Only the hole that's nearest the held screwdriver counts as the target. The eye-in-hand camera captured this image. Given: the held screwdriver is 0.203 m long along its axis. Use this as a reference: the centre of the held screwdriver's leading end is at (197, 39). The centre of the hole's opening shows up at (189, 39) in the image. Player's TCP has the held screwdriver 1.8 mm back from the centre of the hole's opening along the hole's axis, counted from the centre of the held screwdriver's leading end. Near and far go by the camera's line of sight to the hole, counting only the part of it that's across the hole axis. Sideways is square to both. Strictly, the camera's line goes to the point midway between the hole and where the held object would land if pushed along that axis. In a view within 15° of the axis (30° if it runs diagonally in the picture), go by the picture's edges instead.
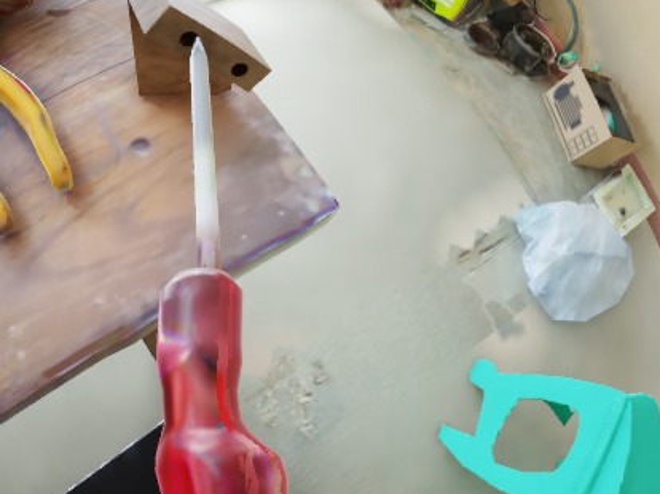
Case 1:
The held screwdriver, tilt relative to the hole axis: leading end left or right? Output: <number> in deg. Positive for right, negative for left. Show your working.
Leading end at (197, 39)
50 mm back along its center line: (199, 138)
If it were straight, that would be at (244, 120)
The difference has a component of 47.5 px left
At about 3.51 px/mm, that's 47.5 / 3.51 = 13.5 mm
Its rear end leans asin(13.5 / 50) = 16° that way, so its leading end points right
Final answer: +16

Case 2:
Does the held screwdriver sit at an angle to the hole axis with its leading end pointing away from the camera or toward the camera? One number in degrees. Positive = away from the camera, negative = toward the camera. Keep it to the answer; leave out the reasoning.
-1

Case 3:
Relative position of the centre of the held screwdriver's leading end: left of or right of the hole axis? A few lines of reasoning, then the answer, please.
Leading end at (197, 39), hole at (189, 39)
Gap along the axis ≈ 1.8 mm
Pushed straight in, it lands at (196, 37)
Its miss has a component of 7.4 px right
Scale that way ≈ 2.84 px/mm
Offset = 7.4 / 2.84 = 2.6 mm
Final answer: right

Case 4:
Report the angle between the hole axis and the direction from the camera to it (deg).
32°

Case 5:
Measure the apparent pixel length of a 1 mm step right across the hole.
2.8
